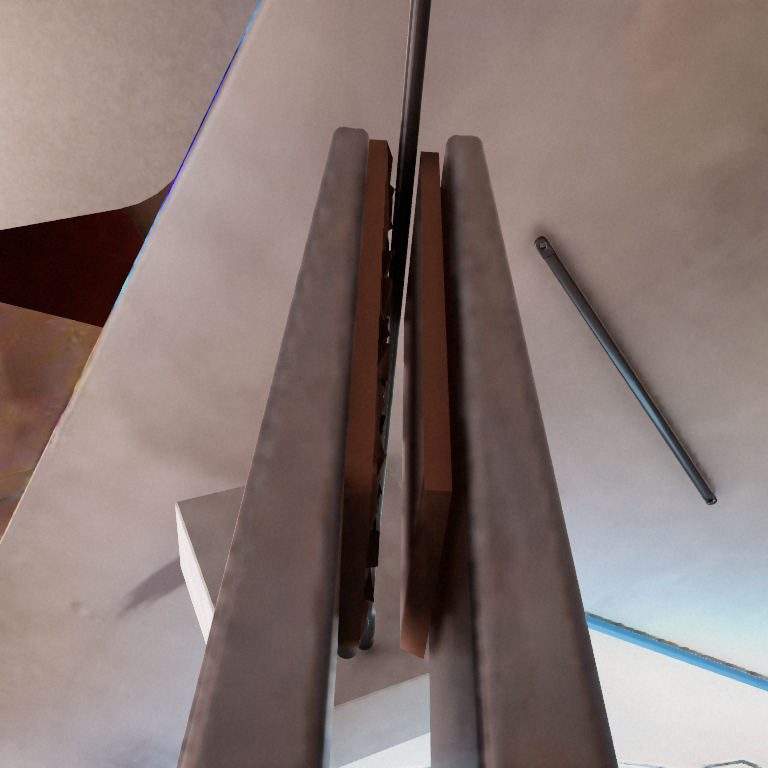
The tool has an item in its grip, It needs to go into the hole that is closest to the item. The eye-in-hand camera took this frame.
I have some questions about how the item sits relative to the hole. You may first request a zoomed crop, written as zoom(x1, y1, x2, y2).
zoom(310, 600, 410, 700)
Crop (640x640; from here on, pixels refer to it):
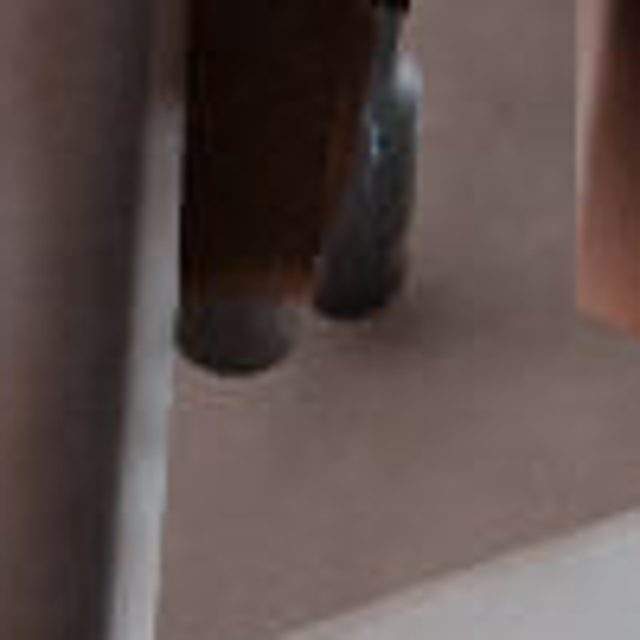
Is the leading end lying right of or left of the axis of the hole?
Right
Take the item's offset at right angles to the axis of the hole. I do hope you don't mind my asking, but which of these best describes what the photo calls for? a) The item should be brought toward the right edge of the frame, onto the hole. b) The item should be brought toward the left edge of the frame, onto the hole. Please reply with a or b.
b
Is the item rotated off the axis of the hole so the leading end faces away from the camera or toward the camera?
Away
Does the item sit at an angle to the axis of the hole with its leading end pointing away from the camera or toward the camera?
Away
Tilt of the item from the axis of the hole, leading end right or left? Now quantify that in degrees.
1° right
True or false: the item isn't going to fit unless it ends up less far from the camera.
True
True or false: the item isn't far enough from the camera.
False
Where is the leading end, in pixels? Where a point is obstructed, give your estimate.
(345, 285)
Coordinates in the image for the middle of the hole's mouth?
(234, 314)
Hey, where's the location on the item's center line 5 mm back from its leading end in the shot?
(351, 212)
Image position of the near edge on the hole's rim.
(227, 376)
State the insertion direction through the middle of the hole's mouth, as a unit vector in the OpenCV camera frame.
[-0.08, 0.80, 0.59]
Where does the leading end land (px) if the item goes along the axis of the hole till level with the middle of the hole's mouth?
(345, 285)
